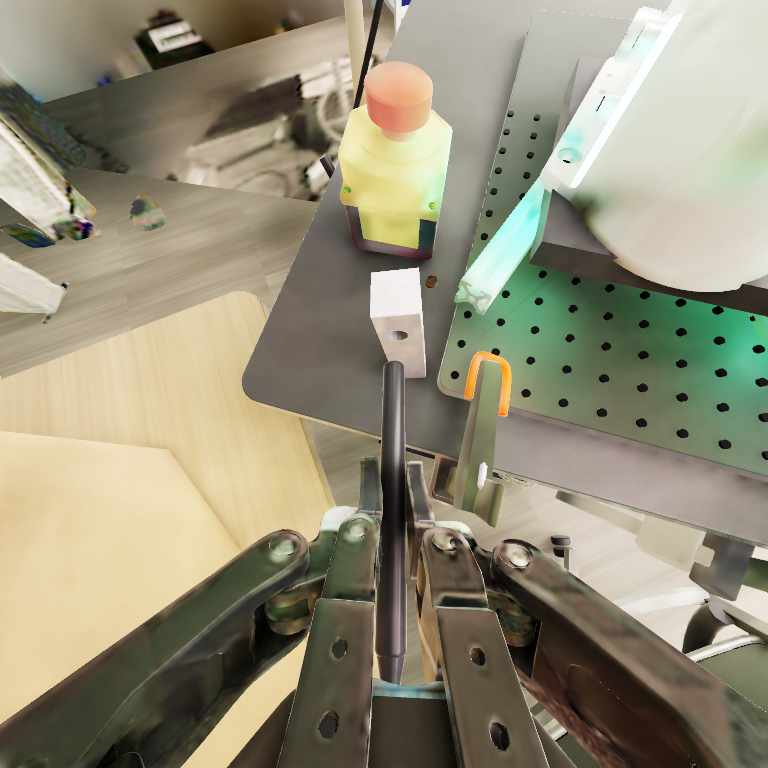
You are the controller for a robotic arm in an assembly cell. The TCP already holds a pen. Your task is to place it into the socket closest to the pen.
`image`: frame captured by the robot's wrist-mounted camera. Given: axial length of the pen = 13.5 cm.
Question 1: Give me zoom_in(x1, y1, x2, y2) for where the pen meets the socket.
zoom_in(340, 310, 460, 430)
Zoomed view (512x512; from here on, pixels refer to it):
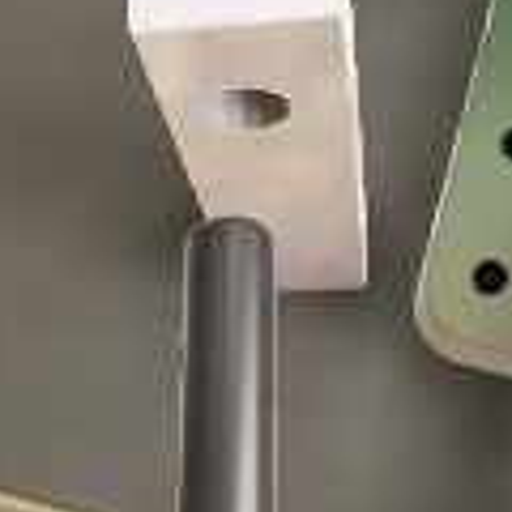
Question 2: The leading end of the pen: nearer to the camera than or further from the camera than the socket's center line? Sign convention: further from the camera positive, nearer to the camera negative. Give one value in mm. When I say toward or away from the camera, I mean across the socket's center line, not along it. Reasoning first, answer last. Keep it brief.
Leading end at [230, 232], socket at [244, 109]
Gap along the axis ≈ 15.7 mm
Pushed straight in, it lands at [230, 119]
Its miss has a component of 8.9 px further from the camera
Scale that way ≈ 3.57 px/mm
Offset = 8.9 / 3.57 = 2.5 mm
=> 2.5
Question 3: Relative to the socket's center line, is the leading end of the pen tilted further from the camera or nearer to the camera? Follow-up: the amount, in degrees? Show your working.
If it were straight, the pen would be seen about 69° from end-on
It's seen about 57° from end-on
Its back end leans 69 - 57 = 12° nearer to the camera, so its leading end points further from the camera
=> further, 12°
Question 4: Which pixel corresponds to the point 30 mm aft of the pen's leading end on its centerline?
[228, 455]
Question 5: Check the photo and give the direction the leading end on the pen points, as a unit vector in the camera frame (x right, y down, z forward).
[0.02, -0.87, 0.49]
